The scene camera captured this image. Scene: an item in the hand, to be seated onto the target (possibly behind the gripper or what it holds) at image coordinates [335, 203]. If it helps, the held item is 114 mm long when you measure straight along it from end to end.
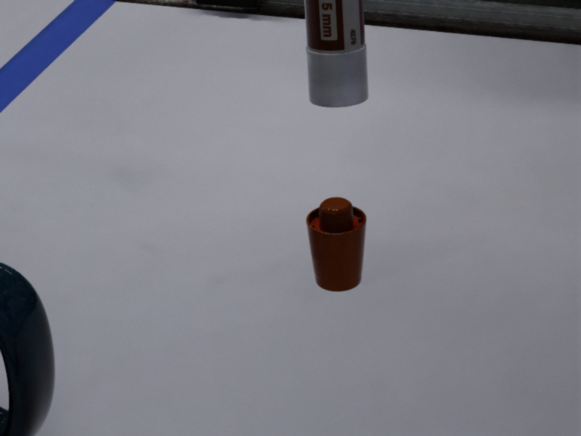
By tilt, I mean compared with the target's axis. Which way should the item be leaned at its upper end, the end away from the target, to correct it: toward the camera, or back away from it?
Toward the camera
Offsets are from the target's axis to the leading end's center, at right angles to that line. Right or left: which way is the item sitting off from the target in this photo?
right
